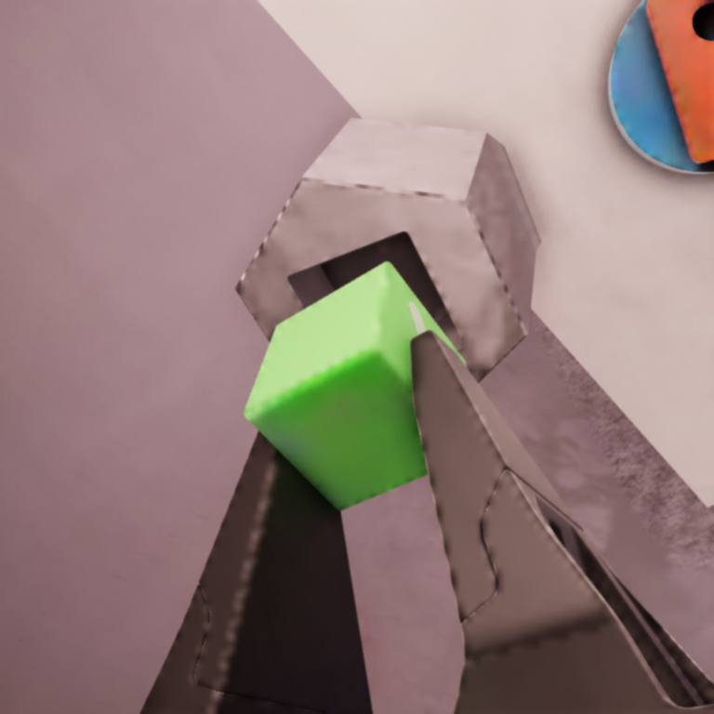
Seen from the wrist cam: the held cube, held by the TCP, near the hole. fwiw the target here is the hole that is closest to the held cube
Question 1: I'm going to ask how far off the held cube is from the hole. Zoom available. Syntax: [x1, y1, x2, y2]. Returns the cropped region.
[190, 100, 610, 520]
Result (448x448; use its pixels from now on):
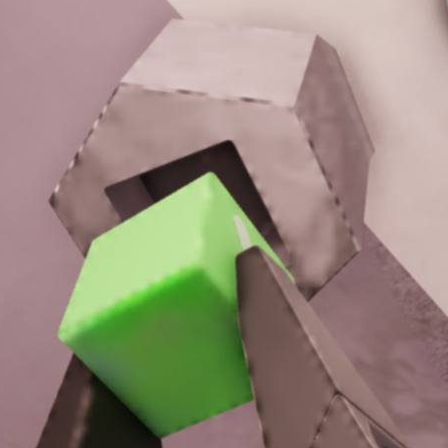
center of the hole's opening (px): (198, 226)
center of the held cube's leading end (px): (193, 259)
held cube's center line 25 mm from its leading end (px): (177, 351)
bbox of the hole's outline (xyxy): [102, 138, 294, 300]
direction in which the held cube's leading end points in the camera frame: [0.12, -0.58, 0.80]
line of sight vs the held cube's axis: 35°
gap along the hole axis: 16.6 mm
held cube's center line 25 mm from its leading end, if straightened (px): (157, 347)
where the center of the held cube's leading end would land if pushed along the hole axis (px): (212, 214)
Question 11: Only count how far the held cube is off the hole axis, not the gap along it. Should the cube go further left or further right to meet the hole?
left
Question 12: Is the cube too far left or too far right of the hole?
right
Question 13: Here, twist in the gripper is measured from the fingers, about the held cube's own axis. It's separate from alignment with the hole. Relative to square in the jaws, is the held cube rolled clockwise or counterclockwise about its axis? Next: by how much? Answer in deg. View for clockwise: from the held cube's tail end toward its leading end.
counterclockwise, 1°
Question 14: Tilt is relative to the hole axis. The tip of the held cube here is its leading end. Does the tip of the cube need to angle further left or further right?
Further right
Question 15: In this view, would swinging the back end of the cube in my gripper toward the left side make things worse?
No
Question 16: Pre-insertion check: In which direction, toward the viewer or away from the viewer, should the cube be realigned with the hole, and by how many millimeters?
Away from the viewer, 4.0 mm
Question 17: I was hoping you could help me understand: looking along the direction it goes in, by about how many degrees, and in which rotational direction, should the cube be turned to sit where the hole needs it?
8° clockwise
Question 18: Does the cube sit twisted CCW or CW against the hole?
It sits twisted 8° CCW.
